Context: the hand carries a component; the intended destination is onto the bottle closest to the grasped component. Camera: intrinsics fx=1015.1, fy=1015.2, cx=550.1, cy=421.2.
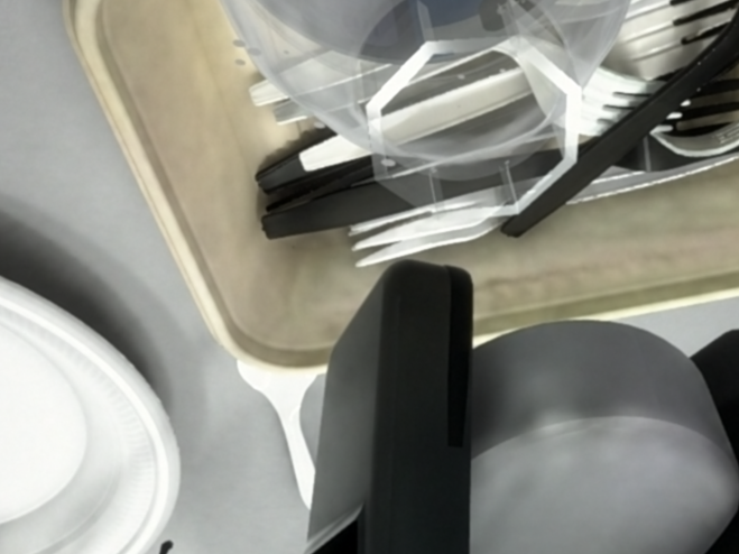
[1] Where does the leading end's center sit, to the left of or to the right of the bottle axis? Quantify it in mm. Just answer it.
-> right, 0.5 mm

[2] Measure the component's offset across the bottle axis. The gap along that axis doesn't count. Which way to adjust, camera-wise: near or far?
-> Near.

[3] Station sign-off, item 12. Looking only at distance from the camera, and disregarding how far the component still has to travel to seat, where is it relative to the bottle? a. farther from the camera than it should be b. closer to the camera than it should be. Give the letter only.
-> a

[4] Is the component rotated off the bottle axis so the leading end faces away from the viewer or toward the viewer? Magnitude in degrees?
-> away, 3 degrees

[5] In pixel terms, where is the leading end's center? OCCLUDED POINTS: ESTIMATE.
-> [555, 431]

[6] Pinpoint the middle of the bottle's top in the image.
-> [476, 135]

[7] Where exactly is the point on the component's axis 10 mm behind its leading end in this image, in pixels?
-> [575, 515]

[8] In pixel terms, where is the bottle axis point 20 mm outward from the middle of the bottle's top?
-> [506, 259]

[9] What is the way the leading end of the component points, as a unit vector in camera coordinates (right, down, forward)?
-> [-0.18, -0.73, 0.66]

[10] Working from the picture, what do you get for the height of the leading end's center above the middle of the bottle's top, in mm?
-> 33.9 mm

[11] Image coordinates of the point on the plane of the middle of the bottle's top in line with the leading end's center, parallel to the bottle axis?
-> [498, 205]

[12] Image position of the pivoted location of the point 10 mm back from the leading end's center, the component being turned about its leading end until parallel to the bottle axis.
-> [577, 518]
